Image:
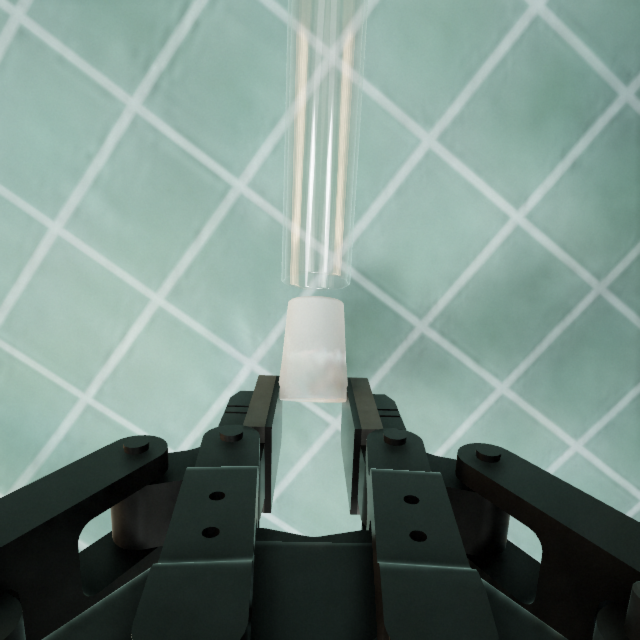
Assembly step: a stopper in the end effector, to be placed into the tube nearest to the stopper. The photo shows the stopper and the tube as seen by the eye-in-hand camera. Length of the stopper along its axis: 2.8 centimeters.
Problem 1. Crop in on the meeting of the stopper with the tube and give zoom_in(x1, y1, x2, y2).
zoom_in(220, 250, 400, 430)
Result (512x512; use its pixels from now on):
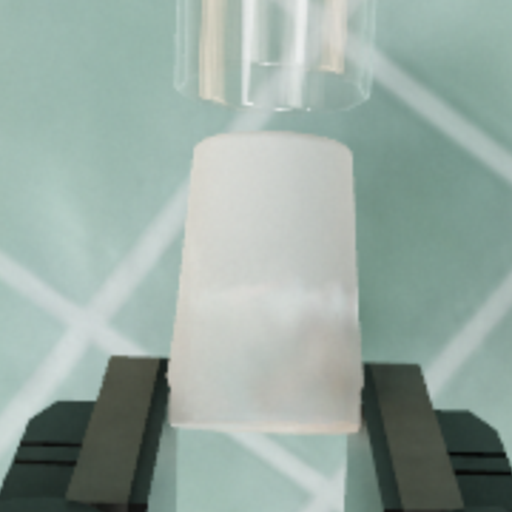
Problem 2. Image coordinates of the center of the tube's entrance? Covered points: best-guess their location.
[272, 89]
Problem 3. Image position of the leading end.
[273, 147]
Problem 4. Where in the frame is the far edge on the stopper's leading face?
[272, 164]
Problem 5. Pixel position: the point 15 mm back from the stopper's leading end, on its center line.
[268, 295]
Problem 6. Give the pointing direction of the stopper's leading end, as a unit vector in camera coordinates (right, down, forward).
[0.03, -0.98, 0.19]
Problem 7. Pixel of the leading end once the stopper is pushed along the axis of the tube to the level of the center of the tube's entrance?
[275, 97]
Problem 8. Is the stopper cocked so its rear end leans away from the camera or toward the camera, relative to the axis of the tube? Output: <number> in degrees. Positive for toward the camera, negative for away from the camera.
29.1
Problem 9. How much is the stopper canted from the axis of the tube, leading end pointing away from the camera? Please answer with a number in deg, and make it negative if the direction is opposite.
29.1
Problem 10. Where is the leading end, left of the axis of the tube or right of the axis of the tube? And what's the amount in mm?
0.3 mm right
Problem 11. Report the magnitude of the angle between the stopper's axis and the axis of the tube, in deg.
29.1
